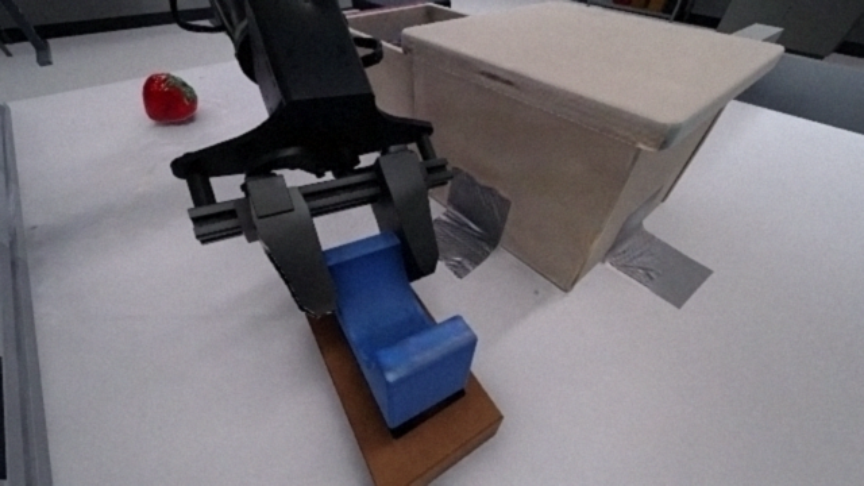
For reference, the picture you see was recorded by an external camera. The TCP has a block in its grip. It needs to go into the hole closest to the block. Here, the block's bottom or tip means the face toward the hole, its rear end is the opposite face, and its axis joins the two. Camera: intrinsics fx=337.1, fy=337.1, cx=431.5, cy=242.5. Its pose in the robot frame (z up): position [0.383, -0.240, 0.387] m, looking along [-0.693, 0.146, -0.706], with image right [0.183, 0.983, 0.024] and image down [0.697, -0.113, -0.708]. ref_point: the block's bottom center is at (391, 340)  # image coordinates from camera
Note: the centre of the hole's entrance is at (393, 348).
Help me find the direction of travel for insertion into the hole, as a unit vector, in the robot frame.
[0.00, 0.00, -1.00]

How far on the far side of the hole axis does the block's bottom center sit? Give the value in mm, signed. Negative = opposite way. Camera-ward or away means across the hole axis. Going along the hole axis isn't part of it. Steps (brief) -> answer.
Bottom at (391, 340), hole at (393, 348)
Gap along the axis ≈ 11.7 mm
Pushed straight in, it lands at (392, 354)
Its miss has a component of 5.2 px closer to the camera
Scale that way ≈ 2.23 px/mm
Offset = 5.2 / 2.23 = 2.3 mm
Answer: -2.3

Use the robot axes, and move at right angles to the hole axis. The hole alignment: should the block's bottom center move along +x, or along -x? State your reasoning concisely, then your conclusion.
Move right ≈ 0.7 mm, along [-0.01, 1.00, 0.00]
Move farther from the camera ≈ 2.3 mm, along [-1.00, -0.01, 0.00]
x: 0.7 × -0.01 + 2.3 × -1.0 = -2.3 mm
Answer: -x

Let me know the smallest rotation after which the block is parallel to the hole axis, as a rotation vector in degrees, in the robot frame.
[3, 5, 0]

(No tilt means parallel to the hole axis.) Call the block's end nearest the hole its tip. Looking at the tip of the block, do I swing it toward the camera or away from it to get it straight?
Away

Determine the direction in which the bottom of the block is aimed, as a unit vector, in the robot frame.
[0.09, -0.06, -0.99]

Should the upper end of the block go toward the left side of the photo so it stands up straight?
Yes

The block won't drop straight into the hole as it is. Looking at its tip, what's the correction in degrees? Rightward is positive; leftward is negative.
+3°

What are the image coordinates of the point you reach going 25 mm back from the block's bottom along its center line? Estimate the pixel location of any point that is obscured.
(390, 296)

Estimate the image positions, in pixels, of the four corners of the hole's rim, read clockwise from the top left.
(332, 311), (393, 283), (467, 394), (394, 441)

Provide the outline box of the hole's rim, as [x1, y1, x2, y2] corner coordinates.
[332, 283, 467, 441]

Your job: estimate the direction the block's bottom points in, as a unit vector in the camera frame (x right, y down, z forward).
[-0.06, 0.77, 0.63]

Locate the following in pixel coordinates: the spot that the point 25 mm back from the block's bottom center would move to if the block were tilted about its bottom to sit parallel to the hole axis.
(386, 302)

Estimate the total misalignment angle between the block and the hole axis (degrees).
6°
